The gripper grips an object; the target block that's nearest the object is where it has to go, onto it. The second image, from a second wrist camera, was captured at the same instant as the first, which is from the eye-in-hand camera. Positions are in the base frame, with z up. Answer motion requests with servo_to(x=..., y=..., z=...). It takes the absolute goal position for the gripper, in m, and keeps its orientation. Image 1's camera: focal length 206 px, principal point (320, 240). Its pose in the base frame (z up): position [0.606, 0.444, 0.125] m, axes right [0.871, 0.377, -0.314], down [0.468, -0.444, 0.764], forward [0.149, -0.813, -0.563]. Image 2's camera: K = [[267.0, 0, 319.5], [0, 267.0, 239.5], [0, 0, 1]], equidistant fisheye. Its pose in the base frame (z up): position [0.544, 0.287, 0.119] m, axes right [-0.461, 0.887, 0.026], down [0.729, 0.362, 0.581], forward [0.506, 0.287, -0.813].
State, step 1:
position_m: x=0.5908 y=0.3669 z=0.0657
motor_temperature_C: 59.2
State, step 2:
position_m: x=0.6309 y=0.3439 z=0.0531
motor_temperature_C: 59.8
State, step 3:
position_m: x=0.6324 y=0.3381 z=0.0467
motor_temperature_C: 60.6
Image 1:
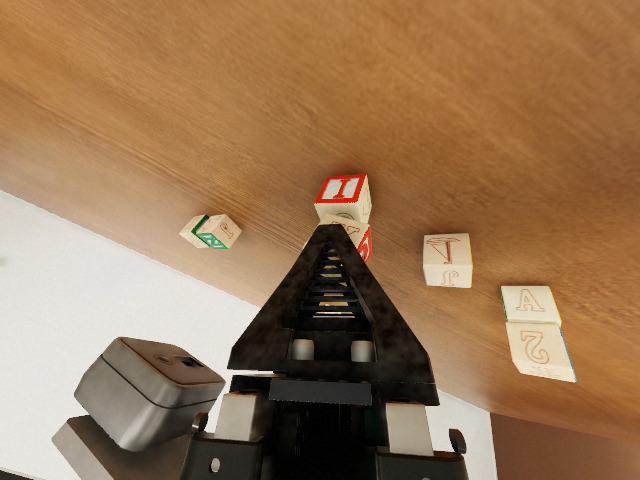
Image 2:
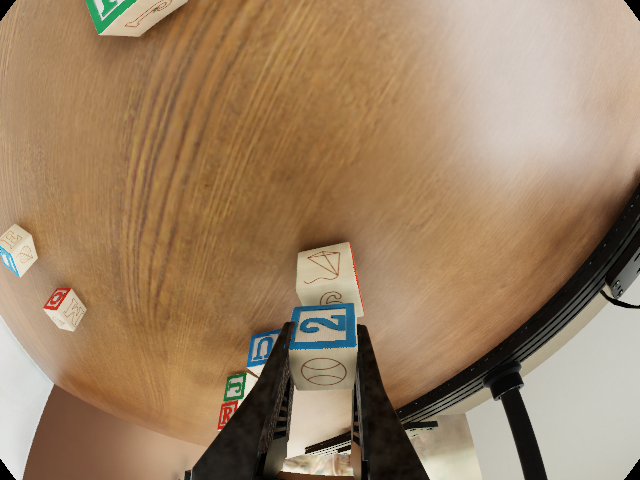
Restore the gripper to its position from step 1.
servo_to(x=0.5908, y=0.3669, z=0.0657)
